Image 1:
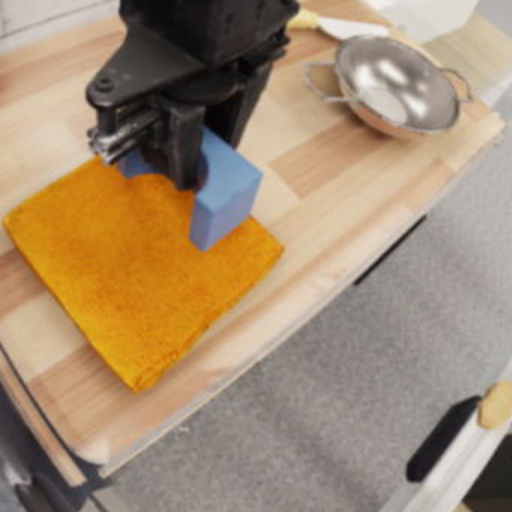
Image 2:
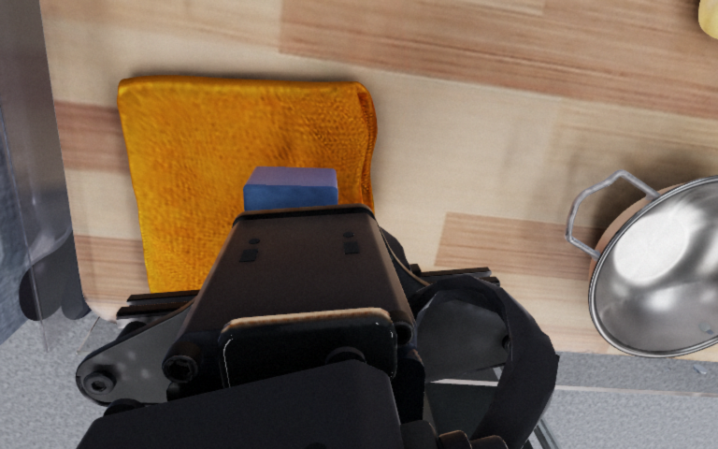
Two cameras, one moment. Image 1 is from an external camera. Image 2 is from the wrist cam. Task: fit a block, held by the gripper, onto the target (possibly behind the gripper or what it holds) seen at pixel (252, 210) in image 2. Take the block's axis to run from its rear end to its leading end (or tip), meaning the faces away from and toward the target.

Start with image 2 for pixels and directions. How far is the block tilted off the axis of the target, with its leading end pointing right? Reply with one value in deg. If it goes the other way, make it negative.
0
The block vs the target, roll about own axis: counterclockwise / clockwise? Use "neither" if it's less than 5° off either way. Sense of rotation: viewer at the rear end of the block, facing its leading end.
neither
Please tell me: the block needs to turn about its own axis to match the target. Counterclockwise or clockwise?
Counterclockwise
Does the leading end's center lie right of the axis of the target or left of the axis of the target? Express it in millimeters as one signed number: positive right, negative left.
20
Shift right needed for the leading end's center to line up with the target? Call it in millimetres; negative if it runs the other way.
-20
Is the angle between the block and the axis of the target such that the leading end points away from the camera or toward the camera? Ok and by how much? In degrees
Away, 5°
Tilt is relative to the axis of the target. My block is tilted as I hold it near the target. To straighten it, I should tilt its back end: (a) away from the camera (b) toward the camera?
a
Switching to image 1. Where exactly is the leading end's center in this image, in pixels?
[181, 192]
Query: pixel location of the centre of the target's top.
[140, 236]
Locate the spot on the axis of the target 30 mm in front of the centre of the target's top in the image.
[141, 202]
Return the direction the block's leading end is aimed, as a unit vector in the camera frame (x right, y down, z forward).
[-0.22, 0.61, 0.76]
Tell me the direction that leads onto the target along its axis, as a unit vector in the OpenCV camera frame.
[-0.26, 0.55, 0.80]
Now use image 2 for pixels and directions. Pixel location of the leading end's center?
[295, 240]
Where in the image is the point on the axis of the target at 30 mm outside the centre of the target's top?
[239, 240]
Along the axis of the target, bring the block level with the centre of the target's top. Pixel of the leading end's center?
[299, 218]
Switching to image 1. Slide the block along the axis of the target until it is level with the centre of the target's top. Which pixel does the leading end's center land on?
[176, 218]
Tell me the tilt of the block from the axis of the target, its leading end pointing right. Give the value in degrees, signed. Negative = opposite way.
2
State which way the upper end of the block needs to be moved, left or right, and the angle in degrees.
Right, 2 degrees
